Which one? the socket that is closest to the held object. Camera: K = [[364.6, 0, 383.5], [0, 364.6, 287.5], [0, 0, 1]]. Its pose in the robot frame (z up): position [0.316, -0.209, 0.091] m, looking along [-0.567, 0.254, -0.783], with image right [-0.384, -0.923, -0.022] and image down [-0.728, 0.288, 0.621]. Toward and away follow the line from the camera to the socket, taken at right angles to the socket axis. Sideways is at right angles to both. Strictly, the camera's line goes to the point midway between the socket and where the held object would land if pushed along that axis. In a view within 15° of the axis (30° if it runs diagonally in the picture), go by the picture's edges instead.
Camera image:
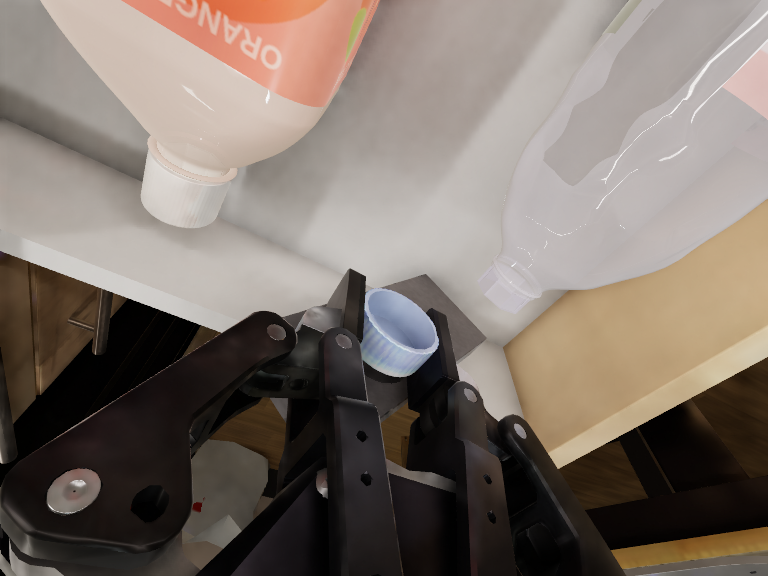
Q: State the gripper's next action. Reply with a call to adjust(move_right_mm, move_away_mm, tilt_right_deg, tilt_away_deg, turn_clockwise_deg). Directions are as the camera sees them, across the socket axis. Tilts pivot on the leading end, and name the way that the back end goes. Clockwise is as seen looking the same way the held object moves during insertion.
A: adjust(-0.1, 13.9, 1, -6, 0)

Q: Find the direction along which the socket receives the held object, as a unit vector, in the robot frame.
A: [-0.62, 0.78, 0.00]

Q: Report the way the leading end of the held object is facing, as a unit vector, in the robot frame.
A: [-0.60, 0.80, 0.09]

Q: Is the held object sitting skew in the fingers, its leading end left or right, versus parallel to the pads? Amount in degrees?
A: 0°

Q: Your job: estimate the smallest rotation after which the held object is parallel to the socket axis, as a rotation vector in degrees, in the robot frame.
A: [-4, -3, 2]
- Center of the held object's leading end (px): (382, 343)
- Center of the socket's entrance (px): (377, 348)
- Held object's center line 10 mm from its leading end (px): (396, 325)
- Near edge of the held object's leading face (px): (365, 364)
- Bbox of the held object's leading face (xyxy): [344, 313, 417, 378]
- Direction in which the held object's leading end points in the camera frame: [-0.51, 0.72, 0.47]
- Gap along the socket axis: 15.9 mm
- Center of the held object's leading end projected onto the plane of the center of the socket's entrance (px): (363, 366)
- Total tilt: 6°
